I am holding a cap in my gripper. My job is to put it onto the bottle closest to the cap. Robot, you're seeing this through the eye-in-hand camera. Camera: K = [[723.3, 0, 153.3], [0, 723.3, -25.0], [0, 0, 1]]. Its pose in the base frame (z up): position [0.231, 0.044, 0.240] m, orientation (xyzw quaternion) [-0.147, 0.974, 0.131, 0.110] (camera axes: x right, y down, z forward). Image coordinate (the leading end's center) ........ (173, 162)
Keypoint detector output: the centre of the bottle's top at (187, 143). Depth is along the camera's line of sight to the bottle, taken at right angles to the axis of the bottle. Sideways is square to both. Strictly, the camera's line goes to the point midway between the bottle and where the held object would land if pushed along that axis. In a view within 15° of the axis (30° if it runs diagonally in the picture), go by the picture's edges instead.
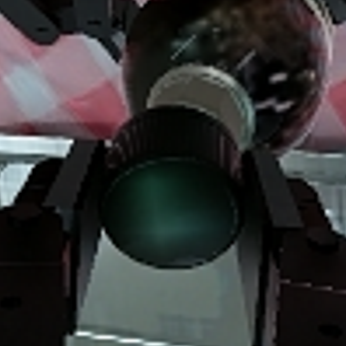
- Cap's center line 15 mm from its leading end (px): (171, 208)
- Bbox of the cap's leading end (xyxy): [106, 104, 242, 217]
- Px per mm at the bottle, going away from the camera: 3.7
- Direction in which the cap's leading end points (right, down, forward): [0.06, -0.37, 0.93]
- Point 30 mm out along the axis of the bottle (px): (156, 208)
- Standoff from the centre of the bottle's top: 17 mm
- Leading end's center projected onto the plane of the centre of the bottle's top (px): (189, 130)
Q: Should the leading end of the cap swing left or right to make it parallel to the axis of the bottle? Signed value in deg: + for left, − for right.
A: -13.6
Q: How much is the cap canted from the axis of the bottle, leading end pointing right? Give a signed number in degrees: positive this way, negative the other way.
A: -13.6
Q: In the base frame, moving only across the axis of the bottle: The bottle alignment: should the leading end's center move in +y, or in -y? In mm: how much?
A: +y, 3 mm
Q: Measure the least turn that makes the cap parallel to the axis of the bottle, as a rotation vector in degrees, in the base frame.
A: [5, 13, 0]
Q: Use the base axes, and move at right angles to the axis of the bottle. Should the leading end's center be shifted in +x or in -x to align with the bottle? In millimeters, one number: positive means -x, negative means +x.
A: 0
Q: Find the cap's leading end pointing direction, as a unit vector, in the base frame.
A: [0.22, -0.09, -0.97]
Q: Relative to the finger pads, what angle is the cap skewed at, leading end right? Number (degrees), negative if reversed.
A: +0.1
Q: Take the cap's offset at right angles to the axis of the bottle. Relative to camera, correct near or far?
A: Far
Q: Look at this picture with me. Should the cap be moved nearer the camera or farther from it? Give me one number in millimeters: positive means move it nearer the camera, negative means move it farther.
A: -3 mm
